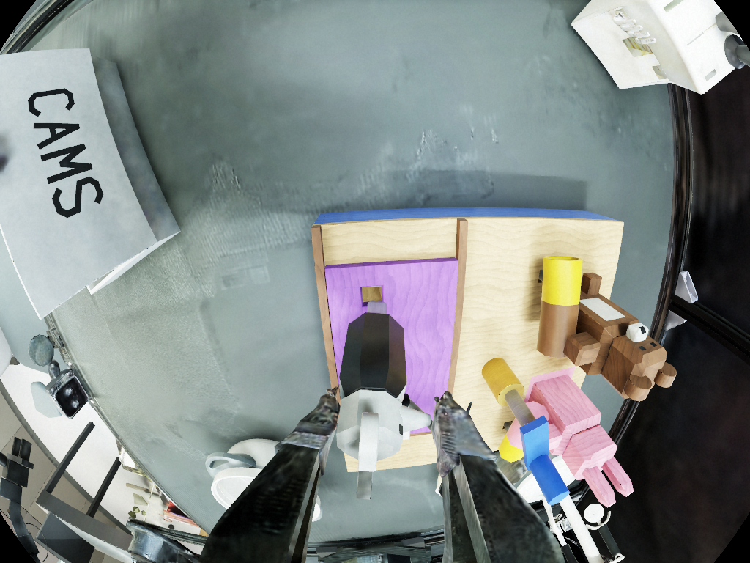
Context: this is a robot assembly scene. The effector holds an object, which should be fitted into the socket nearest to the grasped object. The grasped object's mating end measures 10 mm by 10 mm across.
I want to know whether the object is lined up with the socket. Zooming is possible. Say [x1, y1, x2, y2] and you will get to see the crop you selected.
[320, 270, 420, 370]
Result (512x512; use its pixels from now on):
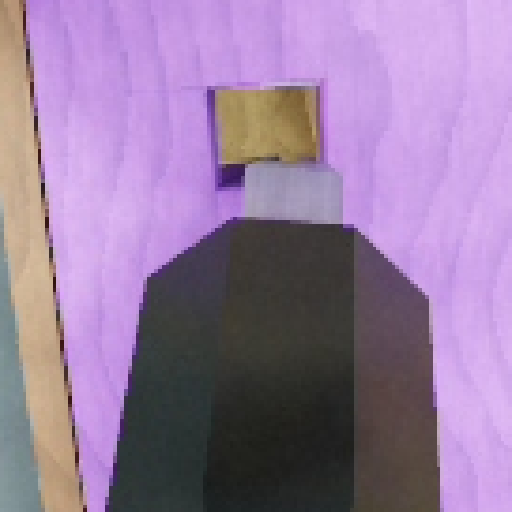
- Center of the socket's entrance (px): (268, 137)
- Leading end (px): (292, 187)
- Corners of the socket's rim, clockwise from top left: (210, 91), (321, 83), (324, 182), (217, 189)
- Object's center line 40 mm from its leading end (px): (277, 448)
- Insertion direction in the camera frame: [-0.08, -0.36, 0.93]
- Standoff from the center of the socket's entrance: 4 mm
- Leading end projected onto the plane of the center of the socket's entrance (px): (289, 172)
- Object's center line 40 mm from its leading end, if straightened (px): (332, 394)

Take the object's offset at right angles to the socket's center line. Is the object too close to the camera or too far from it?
Too far

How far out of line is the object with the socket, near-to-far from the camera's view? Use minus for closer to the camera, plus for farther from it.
+5 mm

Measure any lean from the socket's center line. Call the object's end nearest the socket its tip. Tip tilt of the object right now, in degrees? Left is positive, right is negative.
-8°

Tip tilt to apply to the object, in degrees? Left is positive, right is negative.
+8°

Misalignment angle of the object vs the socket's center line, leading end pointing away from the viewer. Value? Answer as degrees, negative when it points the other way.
-7

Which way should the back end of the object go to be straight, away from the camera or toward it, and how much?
Toward the camera, 7 degrees.

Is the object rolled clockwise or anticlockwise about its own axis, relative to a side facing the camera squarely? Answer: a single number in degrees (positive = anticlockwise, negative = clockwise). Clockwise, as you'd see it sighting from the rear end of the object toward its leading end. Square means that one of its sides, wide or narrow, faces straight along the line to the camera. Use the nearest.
-1

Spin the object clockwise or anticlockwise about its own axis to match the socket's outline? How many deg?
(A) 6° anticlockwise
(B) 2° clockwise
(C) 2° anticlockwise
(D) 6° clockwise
A

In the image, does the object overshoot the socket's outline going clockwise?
Yes.
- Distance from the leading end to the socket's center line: 5 mm
